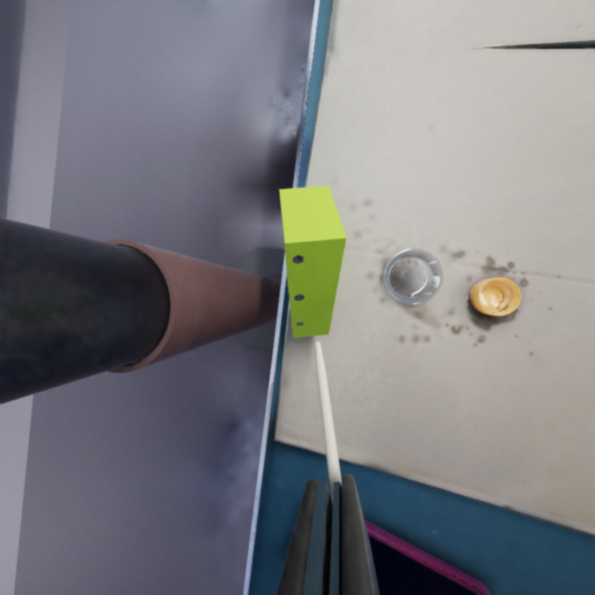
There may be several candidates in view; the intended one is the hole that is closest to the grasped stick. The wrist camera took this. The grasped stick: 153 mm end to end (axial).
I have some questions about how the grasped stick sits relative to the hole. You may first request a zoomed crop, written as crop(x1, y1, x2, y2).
crop(240, 260, 380, 400)
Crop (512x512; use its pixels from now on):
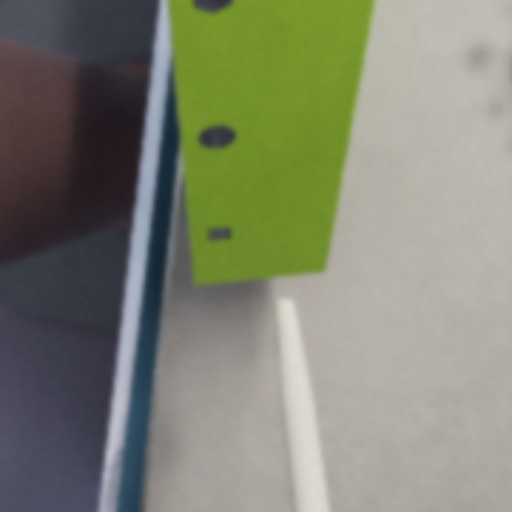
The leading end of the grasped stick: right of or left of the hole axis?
Right
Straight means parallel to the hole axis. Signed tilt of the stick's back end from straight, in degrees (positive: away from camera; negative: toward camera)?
-13°
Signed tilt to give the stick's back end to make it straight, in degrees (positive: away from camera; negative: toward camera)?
+13°
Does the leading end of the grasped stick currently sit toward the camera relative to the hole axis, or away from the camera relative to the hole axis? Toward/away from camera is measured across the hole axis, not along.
Away
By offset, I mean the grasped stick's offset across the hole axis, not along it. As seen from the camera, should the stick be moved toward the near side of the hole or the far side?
near
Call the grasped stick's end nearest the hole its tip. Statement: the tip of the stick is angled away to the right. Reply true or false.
true
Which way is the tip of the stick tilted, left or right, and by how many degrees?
Right, 2 degrees
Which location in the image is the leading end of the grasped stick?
(283, 302)
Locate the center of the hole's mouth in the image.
(217, 137)
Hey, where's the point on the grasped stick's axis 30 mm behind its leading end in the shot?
(307, 482)
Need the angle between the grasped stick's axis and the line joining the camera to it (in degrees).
52°
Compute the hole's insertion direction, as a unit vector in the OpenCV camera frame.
[-0.10, -0.80, 0.60]
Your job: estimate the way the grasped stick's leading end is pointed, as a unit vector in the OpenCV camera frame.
[-0.04, -0.65, 0.76]
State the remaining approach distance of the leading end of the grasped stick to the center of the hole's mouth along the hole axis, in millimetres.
28 mm
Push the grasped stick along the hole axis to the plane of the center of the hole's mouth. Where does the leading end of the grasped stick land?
(260, 161)
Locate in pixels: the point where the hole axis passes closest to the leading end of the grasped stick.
(236, 283)
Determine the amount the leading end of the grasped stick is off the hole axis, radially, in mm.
12 mm
